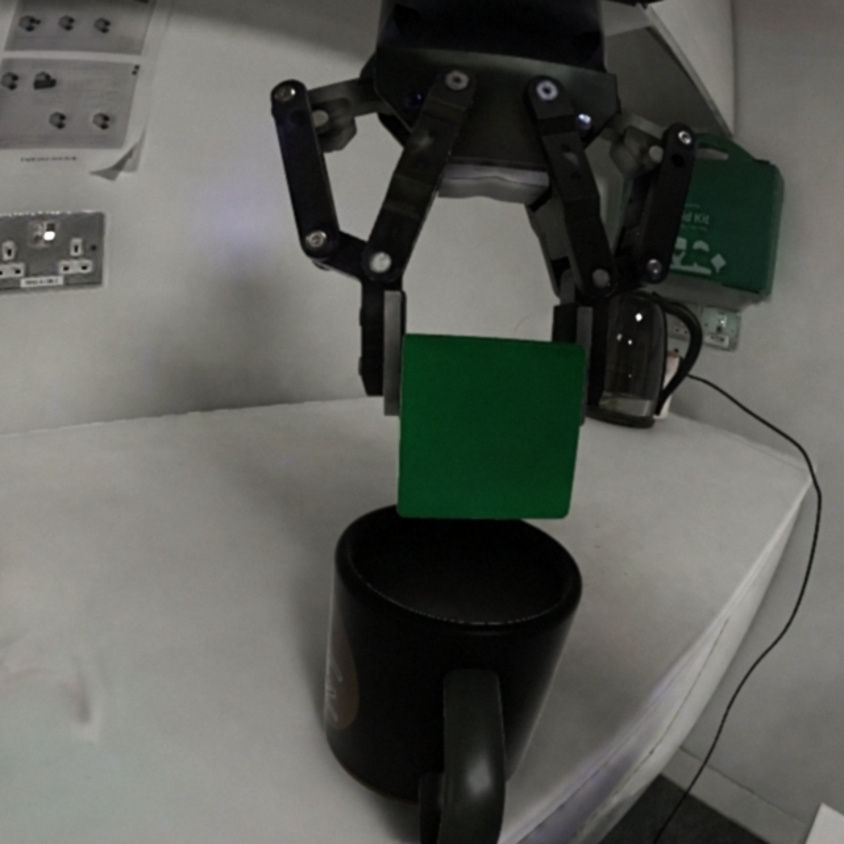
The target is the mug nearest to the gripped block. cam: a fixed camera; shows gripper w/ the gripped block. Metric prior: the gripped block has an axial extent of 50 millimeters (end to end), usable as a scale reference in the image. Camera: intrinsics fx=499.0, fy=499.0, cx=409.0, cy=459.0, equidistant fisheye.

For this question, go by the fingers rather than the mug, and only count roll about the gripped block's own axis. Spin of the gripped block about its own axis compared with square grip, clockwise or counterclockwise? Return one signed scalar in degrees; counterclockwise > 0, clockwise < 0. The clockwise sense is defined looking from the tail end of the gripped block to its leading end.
1
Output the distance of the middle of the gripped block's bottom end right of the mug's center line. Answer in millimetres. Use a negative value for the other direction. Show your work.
Leading end at (472, 492), mug at (461, 552)
Gap along the axis ≈ 22.8 mm
Pushed straight in, it lands at (462, 553)
Its miss has a component of 0.3 px right
Scale that way ≈ 2.9 px/mm
Offset = 0.3 / 2.9 = 0.1 mm
So: 0.1
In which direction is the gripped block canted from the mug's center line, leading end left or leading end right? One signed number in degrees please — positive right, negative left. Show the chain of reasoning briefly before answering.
Leading end at (472, 492)
50 mm back along its center line: (483, 336)
If it were straight, that would be at (497, 338)
The difference has a component of 15.0 px left
At about 3.3 px/mm, that's 15.0 / 3.3 = 4.5 mm
Its tail end leans asin(4.5 / 50) = 5° that way, so its leading end points right
So: 5
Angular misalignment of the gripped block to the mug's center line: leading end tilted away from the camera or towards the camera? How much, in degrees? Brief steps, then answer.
If it were straight, the gripped block would be seen about 68° from end-on
It's seen about 72° from end-on
Its tail end leans 72 - 68 = 4° away from the camera, so its leading end points towards the camera
So: 4° towards
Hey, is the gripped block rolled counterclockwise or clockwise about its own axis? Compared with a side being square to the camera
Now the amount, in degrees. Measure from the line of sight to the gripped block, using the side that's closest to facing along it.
10° counterclockwise
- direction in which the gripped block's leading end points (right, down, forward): [-0.04, 0.97, 0.25]
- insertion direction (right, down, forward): [-0.11, 0.93, 0.34]
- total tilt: 7°
